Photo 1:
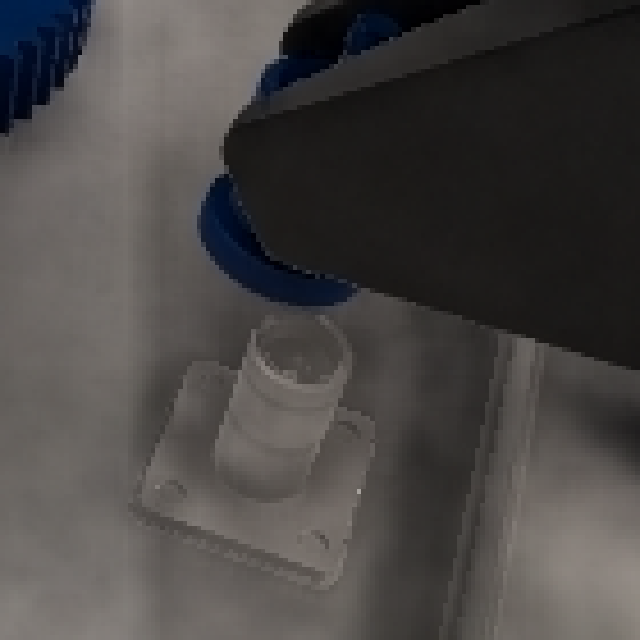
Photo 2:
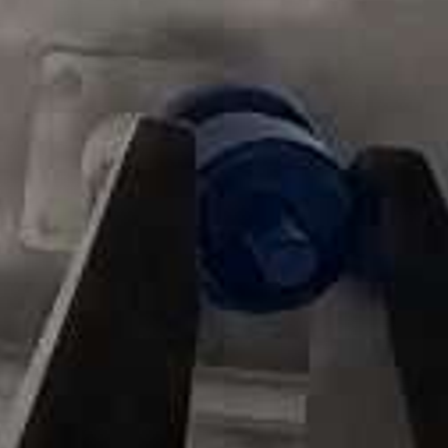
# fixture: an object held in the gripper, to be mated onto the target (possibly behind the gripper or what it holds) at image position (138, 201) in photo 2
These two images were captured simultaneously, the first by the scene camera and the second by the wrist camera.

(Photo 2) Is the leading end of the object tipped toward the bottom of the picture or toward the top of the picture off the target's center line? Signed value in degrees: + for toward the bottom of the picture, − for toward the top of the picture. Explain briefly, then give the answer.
Leading end at (227,167)
20 mm back along its center line: (285,257)
If it were straight, that would be at (254,233)
The difference has a component of 25.4 px toward the bottom of the picture
At about 14.67 px/mm, that's 25.4 / 14.67 = 1.7 mm
Its rear end leans asin(1.7 / 20) = 5° that way, so its leading end points toward the top of the picture
=> -5

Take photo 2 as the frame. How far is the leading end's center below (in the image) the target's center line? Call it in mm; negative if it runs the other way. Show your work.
Leading end at (227,167), target at (138,201)
Gap along the axis ≈ 3.4 mm
Pushed straight on, it lands at (223,158)
Its miss has a component of 41.8 px toward the top of the picture
Scale that way ≈ 12.46 px/mm
Offset = 41.8 / 12.46 = 3.4 mm
=> -3.4

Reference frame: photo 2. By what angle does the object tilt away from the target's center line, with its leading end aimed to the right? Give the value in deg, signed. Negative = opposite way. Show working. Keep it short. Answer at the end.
Leading end at (227,167)
20 mm back along its center line: (285,257)
If it were straight, that would be at (254,233)
The difference has a component of 32.0 px to the right
At about 15.33 px/mm, that's 32.0 / 15.33 = 2.1 mm
Its rear end leans asin(2.1 / 20) = 6° that way, so its leading end points to the left
=> -6
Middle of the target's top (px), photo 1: (303,347)
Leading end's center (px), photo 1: (281,248)
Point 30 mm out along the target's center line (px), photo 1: (415,45)
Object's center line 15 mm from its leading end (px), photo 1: (347,98)
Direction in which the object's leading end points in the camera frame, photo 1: [-0.33, 0.72, 0.61]
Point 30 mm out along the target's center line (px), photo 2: (157,314)
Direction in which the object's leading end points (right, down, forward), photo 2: [-0.19, -0.13, 0.97]
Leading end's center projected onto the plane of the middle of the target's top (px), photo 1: (272,277)

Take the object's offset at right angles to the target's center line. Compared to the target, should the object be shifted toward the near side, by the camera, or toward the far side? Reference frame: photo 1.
Toward the near side, 6.1 mm.
